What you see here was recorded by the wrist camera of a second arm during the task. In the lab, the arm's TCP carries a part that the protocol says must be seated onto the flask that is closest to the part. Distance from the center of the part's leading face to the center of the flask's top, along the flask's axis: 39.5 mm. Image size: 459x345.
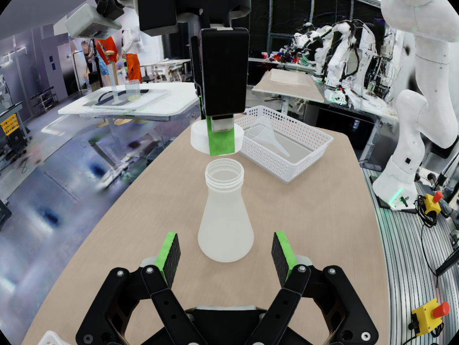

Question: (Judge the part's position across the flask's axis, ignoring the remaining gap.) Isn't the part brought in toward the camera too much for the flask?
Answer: Yes
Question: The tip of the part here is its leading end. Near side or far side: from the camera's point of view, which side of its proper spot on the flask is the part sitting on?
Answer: Near side
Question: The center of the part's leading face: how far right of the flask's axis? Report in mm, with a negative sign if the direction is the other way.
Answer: -8.7
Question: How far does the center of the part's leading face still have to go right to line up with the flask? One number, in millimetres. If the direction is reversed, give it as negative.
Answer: 8.7
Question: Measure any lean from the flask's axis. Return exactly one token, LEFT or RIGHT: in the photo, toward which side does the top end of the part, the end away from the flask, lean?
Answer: RIGHT
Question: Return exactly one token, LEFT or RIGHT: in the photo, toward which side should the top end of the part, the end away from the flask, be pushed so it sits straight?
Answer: LEFT
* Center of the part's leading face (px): (216, 143)
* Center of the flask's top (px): (224, 168)
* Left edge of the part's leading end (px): (190, 141)
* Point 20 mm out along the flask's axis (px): (224, 155)
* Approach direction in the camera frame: [0.00, 0.77, 0.64]
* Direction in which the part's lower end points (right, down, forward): [-0.13, 0.82, 0.55]
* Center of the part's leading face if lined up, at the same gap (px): (224, 140)
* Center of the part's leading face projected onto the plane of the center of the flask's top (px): (217, 172)
